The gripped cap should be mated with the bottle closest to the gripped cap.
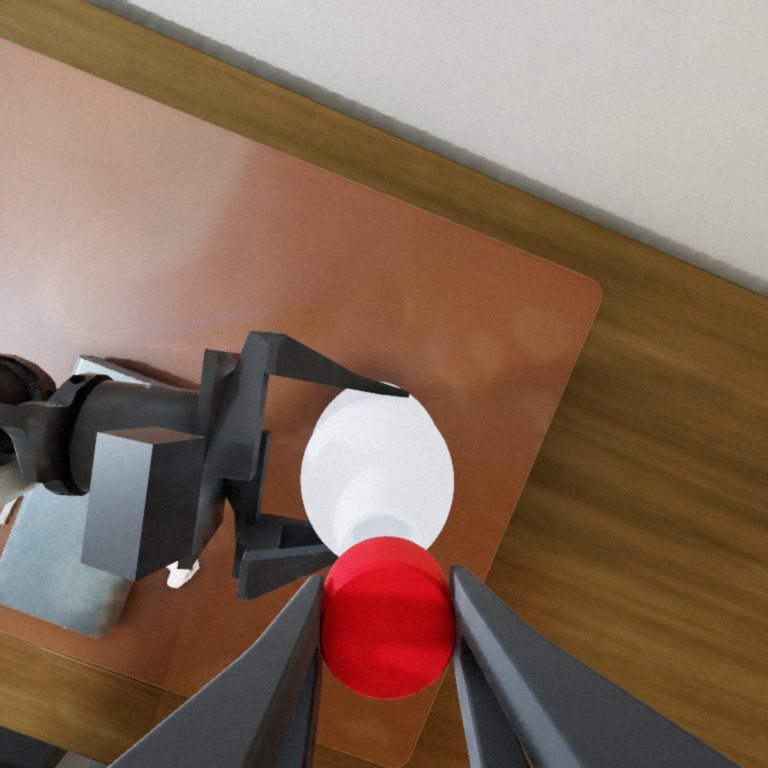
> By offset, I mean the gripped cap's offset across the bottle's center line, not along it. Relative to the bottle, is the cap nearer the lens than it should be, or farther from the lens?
Farther
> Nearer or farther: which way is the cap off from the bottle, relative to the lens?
Farther
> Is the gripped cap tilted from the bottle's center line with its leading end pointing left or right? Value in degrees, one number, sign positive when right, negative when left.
0
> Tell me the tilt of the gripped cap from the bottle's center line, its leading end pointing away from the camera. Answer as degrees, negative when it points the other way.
0
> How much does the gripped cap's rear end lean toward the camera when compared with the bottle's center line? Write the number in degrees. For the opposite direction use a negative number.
0
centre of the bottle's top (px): (382, 552)
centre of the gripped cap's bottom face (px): (385, 597)
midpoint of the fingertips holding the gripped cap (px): (386, 593)
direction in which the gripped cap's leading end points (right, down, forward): [-0.03, -0.03, 1.00]
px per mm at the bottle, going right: 3.4
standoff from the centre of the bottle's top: 20.3 mm
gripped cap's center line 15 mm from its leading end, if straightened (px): (388, 632)
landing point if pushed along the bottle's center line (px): (383, 562)
